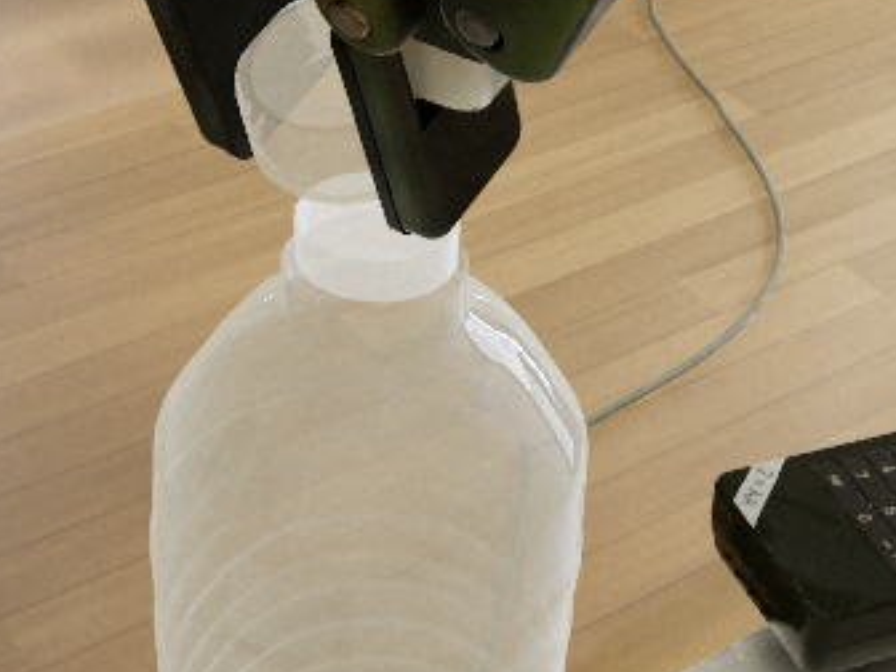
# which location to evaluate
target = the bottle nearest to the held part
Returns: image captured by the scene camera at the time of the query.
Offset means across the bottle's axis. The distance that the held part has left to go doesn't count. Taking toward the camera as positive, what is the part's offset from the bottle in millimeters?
-2.3 mm
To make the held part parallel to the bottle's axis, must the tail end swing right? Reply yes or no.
yes
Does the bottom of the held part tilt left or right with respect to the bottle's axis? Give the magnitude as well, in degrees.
right, 12.0 degrees
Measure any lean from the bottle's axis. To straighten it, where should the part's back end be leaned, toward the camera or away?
It should be leaned away from the camera.
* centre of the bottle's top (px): (377, 214)
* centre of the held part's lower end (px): (357, 120)
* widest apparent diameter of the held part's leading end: 215 px
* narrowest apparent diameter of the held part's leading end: 159 px
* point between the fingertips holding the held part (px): (361, 143)
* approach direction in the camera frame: [-0.07, 0.79, 0.61]
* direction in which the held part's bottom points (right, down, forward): [0.12, 0.55, 0.83]
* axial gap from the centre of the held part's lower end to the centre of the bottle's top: 12.8 mm
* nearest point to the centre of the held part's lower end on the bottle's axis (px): (378, 130)
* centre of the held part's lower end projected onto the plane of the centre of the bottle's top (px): (356, 204)
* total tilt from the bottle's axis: 21.6 degrees
